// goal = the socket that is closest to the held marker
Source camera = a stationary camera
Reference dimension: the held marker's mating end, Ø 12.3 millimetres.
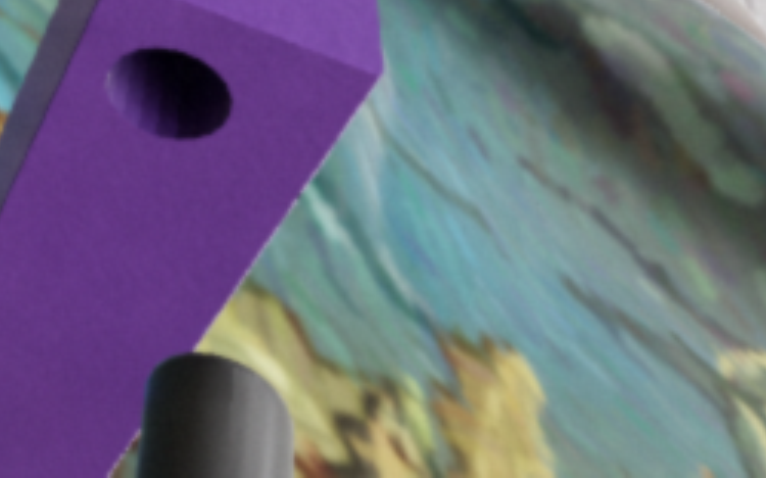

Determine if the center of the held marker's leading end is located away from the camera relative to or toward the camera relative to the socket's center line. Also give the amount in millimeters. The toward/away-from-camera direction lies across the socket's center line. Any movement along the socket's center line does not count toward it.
Away, 4.0 mm

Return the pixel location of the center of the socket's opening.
[167, 94]

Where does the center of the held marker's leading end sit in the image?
[218, 389]

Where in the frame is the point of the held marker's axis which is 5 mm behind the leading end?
[215, 439]

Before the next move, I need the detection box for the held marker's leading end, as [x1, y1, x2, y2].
[149, 341, 290, 436]

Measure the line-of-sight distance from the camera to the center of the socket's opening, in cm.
14.8 cm

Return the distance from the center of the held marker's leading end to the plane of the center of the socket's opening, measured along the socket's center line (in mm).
32.5 mm

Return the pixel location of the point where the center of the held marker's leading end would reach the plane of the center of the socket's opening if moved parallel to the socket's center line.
[231, 134]
